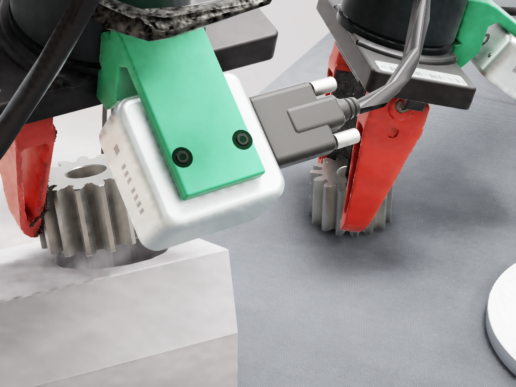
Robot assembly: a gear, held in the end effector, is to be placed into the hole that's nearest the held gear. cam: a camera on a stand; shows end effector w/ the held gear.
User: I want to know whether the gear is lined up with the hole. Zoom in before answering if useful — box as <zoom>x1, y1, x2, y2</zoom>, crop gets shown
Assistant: <zoom>0, 90, 280, 370</zoom>
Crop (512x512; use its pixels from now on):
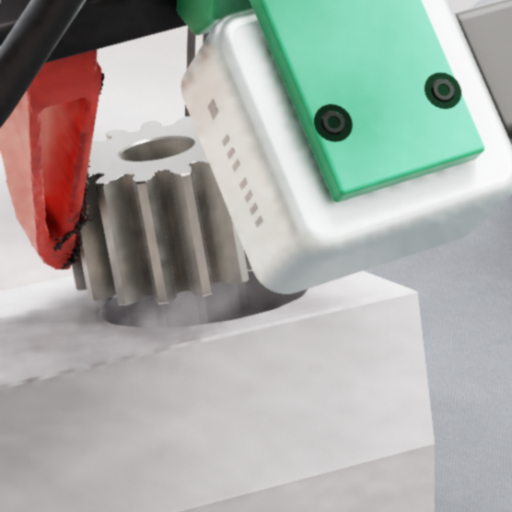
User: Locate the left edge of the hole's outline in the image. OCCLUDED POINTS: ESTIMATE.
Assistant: (97, 312)
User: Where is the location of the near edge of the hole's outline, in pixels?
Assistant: (208, 323)
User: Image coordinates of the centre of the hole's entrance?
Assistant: (204, 298)
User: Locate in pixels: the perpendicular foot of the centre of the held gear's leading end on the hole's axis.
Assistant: (200, 270)
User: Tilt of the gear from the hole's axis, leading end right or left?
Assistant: right
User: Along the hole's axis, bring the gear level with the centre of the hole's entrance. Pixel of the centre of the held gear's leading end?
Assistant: (181, 294)
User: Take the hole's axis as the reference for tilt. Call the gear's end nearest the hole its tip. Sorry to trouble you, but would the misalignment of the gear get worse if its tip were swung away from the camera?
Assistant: Yes
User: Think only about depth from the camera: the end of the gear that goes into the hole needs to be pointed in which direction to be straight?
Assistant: Toward the camera
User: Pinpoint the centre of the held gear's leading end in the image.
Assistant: (177, 266)
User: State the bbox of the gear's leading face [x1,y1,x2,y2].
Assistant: [76, 229, 279, 306]
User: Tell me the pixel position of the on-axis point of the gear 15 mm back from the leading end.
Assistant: (165, 197)
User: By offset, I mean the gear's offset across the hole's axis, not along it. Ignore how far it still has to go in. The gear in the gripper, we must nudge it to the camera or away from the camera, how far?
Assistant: To the camera, 6 mm.
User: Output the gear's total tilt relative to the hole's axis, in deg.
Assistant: 7°
